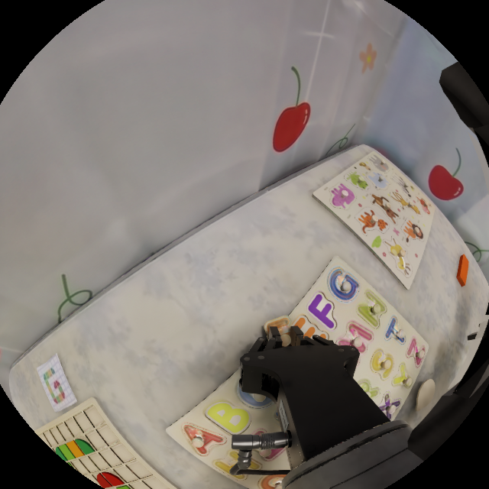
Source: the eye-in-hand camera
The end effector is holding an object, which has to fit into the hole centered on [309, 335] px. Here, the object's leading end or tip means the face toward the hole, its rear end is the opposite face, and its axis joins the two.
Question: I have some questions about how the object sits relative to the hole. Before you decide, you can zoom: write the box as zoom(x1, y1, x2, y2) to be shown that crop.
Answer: zoom(190, 260, 340, 410)
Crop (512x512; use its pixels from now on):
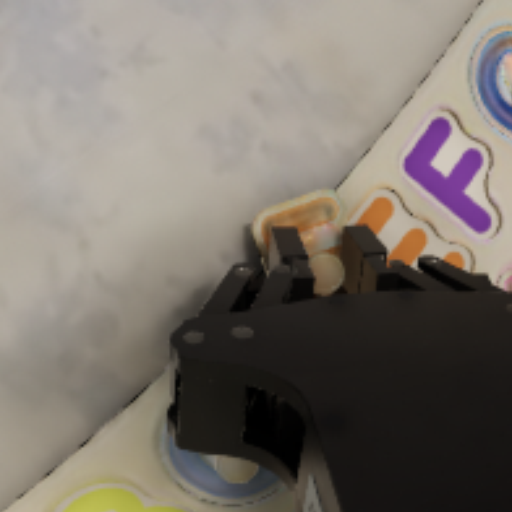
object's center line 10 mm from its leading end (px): (325, 263)
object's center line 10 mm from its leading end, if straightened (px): (326, 266)
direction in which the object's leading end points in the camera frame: [-0.04, 0.54, 0.84]
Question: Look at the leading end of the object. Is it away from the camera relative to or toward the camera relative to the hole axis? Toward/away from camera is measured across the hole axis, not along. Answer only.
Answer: toward
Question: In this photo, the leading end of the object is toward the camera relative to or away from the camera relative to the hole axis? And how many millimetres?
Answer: 31.1 mm toward
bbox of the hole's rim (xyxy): [322, 177, 482, 334]
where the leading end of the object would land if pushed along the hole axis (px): (313, 267)
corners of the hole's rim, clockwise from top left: (380, 177), (482, 257), (430, 334), (322, 252)
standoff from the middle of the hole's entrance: 6.2 mm
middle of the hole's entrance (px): (406, 256)
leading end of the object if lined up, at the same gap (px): (413, 255)
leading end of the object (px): (317, 267)
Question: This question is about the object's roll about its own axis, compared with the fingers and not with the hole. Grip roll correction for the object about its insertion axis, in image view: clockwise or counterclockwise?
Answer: clockwise
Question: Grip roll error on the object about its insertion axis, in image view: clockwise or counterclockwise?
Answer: counterclockwise
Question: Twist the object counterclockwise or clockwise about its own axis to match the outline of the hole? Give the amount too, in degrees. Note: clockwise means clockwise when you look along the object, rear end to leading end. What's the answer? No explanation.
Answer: 30 degrees counterclockwise
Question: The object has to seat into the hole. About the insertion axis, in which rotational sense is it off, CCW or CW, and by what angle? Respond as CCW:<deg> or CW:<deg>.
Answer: CW:30
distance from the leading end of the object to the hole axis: 31.1 mm
